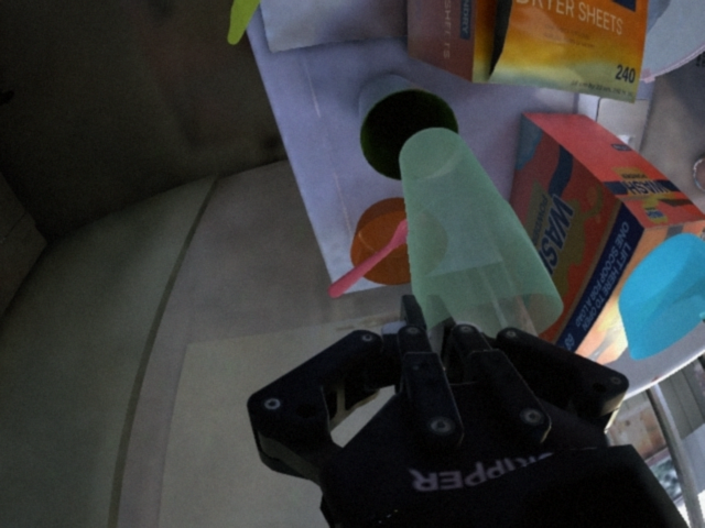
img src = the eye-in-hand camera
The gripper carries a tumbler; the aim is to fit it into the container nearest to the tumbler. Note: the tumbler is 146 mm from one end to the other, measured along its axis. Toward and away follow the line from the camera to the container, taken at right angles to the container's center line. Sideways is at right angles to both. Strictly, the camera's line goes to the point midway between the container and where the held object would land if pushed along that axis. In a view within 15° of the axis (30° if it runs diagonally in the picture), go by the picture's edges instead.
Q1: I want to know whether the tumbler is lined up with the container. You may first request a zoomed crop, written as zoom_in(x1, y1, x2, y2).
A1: zoom_in(230, 10, 610, 390)
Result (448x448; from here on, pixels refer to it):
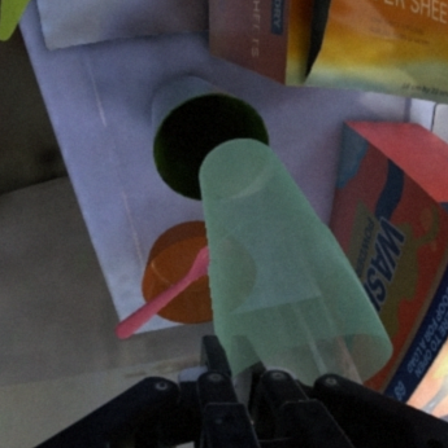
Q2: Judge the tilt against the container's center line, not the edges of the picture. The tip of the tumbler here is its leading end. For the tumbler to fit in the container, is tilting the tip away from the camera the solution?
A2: Yes
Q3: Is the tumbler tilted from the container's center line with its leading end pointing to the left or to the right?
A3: Right
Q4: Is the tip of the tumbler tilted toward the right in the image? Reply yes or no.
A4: yes
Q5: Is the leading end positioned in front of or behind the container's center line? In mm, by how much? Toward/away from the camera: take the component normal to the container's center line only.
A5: Behind, 18.8 mm
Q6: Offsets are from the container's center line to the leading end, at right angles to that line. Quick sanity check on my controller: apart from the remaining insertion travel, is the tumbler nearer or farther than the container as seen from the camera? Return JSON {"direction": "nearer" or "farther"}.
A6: {"direction": "farther"}
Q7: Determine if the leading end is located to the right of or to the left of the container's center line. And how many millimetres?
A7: Right, 7.0 mm
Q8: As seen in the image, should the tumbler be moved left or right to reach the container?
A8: Left
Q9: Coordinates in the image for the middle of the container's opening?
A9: (212, 150)
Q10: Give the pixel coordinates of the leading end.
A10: (238, 171)
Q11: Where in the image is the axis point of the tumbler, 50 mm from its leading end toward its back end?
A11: (258, 223)
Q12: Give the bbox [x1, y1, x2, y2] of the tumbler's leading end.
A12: [199, 137, 276, 201]
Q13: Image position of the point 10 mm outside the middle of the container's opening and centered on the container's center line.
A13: (216, 156)
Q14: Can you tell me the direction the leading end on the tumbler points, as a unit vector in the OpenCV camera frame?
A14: [-0.06, -0.81, 0.58]
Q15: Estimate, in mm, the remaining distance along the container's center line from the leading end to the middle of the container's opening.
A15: 8.1 mm
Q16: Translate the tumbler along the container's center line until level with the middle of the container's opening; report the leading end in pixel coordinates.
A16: (235, 166)
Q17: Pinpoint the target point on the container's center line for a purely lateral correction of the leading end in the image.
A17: (215, 154)
